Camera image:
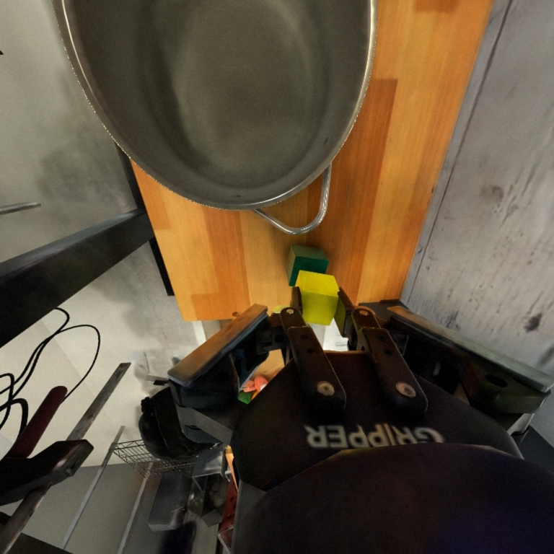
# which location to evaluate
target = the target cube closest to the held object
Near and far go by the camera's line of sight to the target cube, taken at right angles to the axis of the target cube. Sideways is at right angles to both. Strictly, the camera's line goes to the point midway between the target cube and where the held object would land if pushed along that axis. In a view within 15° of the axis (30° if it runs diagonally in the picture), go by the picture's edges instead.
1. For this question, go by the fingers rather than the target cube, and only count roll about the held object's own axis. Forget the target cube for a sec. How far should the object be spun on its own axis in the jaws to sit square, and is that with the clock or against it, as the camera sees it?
11 degrees against the clock

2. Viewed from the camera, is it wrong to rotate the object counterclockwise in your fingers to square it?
No

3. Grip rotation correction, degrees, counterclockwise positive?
+11°

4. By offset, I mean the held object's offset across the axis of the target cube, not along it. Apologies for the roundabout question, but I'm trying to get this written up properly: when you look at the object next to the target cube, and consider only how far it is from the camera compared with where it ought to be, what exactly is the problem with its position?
It's too far from the camera

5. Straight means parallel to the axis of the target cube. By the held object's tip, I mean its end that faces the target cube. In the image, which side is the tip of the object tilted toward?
Right

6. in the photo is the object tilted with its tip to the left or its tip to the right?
right

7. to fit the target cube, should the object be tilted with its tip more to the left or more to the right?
left
